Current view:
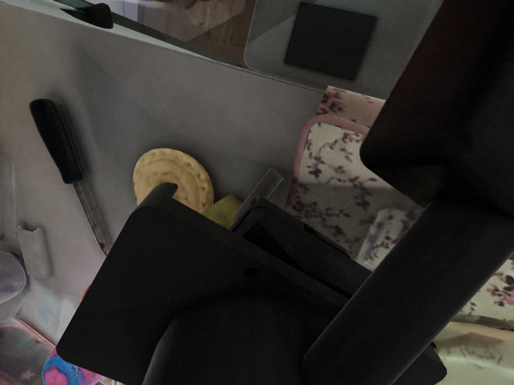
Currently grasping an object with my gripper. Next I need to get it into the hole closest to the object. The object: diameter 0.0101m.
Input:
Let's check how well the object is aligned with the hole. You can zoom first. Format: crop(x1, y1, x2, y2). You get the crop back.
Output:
crop(190, 170, 290, 270)
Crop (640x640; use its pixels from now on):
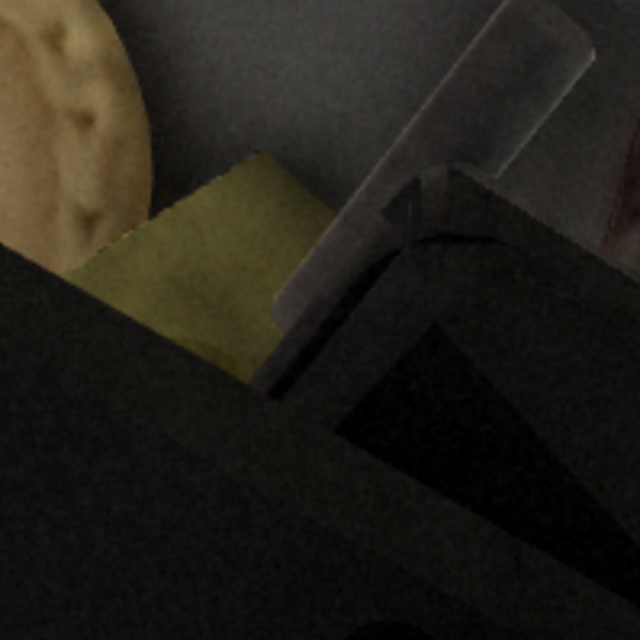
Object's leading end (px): (304, 337)
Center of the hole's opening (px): (210, 393)
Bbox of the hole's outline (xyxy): [145, 337, 273, 451]
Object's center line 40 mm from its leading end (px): (527, 57)
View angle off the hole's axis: 55 degrees
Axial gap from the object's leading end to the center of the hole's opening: 7.3 mm
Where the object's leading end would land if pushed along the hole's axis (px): (267, 382)
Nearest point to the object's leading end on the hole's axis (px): (247, 346)
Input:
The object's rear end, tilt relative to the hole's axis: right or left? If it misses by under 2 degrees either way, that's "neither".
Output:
neither
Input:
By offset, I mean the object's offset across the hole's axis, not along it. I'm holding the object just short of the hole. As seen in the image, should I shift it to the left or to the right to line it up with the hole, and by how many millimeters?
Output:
To the left, 4.0 mm
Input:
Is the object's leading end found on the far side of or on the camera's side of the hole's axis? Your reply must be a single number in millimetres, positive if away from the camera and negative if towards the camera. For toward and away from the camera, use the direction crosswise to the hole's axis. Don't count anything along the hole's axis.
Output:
8.1
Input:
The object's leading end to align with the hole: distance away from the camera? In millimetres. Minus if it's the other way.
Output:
-8.1
